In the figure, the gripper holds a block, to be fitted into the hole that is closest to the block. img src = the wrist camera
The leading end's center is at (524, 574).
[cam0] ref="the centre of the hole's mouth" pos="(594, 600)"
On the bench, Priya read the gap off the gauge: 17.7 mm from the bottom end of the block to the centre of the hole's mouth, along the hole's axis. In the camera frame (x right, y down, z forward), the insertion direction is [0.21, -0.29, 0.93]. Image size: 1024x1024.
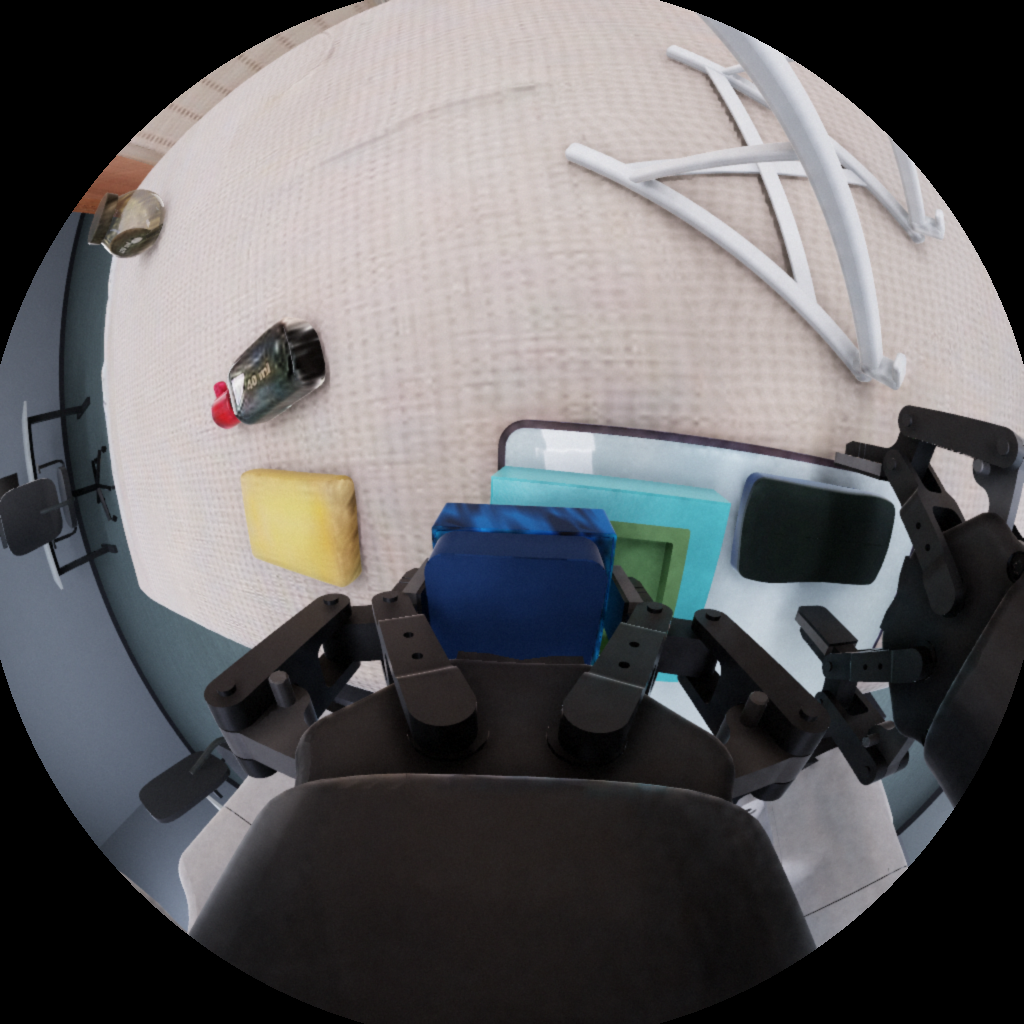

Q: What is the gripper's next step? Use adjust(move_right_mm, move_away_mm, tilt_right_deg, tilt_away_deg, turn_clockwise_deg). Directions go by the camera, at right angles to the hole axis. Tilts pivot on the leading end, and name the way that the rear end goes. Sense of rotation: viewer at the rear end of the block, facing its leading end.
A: adjust(34.1, 16.7, -10, -4, 0)
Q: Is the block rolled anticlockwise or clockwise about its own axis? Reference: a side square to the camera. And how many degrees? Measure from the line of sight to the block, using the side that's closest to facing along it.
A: 2 deg clockwise
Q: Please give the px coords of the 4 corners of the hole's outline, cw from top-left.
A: (528, 526), (678, 543), (647, 659), (519, 643)
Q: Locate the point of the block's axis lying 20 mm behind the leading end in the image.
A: (523, 601)
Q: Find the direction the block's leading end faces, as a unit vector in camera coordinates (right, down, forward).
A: [0.04, -0.38, 0.93]
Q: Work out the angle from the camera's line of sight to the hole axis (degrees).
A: 30
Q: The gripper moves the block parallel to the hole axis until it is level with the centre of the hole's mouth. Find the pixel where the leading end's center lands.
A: (531, 558)
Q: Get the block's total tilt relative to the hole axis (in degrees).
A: 11
